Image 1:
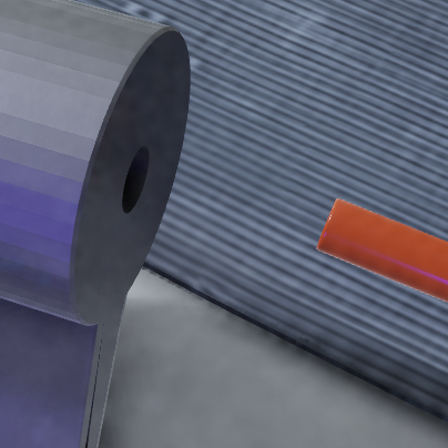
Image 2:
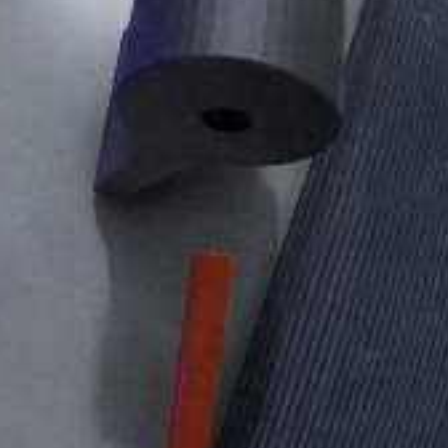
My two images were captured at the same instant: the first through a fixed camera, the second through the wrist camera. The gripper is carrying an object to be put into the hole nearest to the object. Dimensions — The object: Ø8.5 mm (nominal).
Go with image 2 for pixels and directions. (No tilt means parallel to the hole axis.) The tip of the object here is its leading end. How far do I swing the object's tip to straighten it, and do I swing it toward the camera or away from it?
8.7°, away from the camera
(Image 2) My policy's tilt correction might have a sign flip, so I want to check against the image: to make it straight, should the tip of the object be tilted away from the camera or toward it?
The tip should be tilted away from the camera.
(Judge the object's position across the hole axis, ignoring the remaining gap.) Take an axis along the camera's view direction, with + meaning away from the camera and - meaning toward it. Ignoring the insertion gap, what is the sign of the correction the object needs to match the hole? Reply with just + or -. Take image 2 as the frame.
+
